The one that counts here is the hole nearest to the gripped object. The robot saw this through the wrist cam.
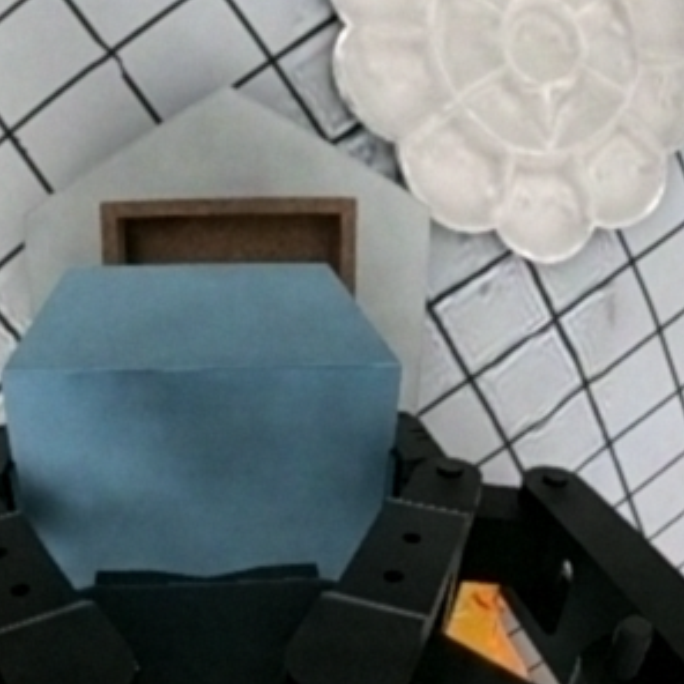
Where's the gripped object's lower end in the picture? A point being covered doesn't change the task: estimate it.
(199, 383)
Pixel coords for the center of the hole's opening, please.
(231, 322)
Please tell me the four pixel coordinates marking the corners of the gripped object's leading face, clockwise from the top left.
(66, 266), (328, 262), (314, 482), (87, 487)
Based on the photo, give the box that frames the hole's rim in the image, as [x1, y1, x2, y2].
[114, 212, 342, 425]
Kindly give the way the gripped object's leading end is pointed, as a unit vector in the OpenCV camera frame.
[-0.03, -0.40, 0.91]
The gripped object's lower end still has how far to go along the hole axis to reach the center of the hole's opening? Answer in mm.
Unclear at this size: roughly 28 to 52 mm. A closer look would settle it.
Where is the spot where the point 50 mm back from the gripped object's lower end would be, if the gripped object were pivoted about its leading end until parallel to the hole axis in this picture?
(200, 462)
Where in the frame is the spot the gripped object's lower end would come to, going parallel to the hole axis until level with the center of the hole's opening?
(198, 345)
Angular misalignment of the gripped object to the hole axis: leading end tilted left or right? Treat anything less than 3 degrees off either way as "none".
none
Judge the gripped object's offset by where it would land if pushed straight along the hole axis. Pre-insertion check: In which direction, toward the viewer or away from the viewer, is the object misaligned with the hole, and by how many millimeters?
Away from the viewer, 7 mm
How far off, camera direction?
7 mm too far from the camera.
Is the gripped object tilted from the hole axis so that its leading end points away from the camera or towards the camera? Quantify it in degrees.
Towards, 4 degrees
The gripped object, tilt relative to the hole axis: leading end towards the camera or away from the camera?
Towards
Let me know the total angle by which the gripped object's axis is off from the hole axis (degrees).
4 degrees
